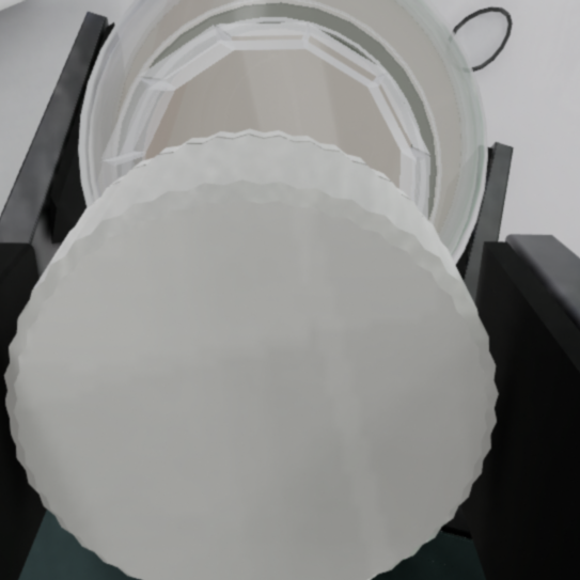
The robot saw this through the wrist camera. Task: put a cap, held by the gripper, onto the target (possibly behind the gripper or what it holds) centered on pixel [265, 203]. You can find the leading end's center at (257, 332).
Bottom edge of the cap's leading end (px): (261, 491)
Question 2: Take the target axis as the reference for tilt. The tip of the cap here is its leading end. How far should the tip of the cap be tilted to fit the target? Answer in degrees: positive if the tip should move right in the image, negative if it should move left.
+2.6°
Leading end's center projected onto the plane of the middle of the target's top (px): (261, 316)
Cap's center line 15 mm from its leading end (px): (254, 410)
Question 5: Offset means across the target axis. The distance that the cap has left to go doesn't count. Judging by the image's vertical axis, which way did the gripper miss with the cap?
Down
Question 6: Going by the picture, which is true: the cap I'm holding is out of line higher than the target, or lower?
lower
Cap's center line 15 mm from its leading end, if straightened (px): (244, 384)
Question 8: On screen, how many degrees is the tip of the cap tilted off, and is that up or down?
8.9°, up
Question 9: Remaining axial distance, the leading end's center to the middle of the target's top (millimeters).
Hard to tell from nearly end-on: probably 0 to 11 mm. A side view would settle it.
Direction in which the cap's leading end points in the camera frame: [-0.02, -0.51, 0.86]
